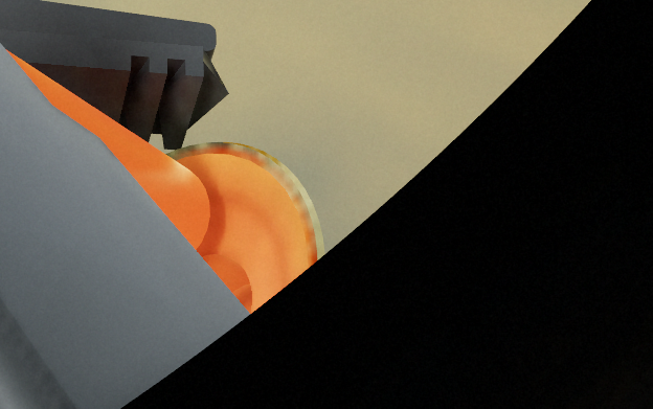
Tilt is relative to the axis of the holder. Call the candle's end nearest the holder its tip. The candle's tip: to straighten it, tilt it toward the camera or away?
Toward, by 16°.

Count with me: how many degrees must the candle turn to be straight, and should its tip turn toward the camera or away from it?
16 degrees, toward the camera.

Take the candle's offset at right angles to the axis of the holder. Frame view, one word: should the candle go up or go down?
down

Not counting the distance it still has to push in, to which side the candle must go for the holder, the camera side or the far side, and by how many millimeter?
To the camera side, 5.1 mm.

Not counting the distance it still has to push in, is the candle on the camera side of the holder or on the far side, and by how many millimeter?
On the far side, 5.1 mm.

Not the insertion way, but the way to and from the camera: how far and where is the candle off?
5.1 mm too far from the camera
